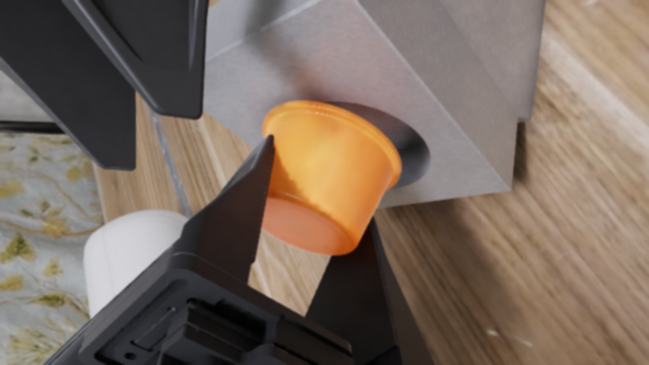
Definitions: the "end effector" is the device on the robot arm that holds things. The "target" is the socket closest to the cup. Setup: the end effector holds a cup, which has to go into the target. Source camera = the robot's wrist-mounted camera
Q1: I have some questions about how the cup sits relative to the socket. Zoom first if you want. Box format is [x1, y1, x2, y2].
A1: [180, 0, 540, 360]
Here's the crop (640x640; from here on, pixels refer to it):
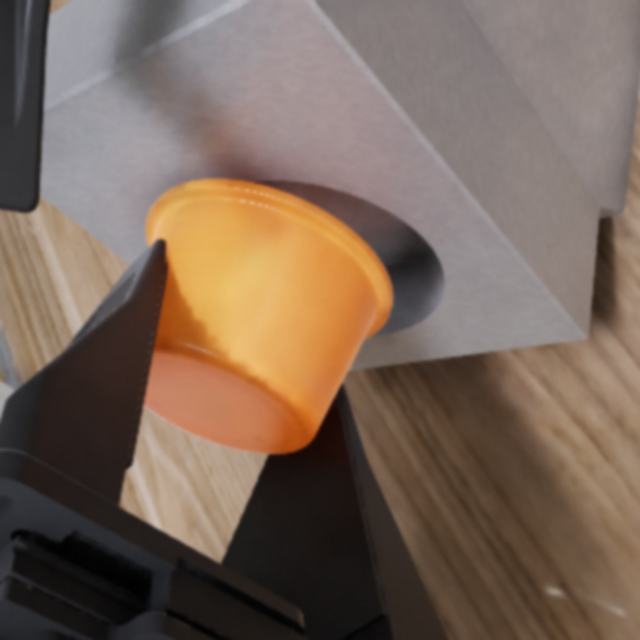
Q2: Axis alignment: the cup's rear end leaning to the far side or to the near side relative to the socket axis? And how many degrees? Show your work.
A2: If it were straight, the cup would be seen about 59° from end-on
It's seen about 59° from end-on
Its rear end leans 59 - 59 = 0°
Answer: 0°
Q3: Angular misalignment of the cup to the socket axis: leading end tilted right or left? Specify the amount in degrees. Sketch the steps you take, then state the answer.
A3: Leading end at (267, 267)
30 mm back along its center line: (222, 372)
If it were straight, that would be at (235, 376)
The difference has a component of 12.9 px left
At about 4.44 px/mm, that's 12.9 / 4.44 = 2.9 mm
Its rear end leans asin(2.9 / 30) = 6° that way, so its leading end points right
Answer: right, 6°
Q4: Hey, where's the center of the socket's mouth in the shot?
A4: (310, 267)
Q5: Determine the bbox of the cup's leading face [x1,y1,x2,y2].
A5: [148, 177, 393, 339]
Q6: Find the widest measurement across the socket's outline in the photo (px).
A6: 268 px
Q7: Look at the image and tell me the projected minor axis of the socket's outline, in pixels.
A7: 144 px
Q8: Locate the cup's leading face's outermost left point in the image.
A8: (148, 222)
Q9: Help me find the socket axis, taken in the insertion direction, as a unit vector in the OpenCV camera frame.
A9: [0.25, -0.85, 0.46]
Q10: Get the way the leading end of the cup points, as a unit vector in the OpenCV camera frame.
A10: [0.34, -0.82, 0.46]
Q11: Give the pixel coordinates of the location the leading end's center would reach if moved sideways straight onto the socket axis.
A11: (306, 282)
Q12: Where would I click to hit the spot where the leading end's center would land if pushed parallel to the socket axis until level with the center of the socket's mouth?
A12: (272, 253)
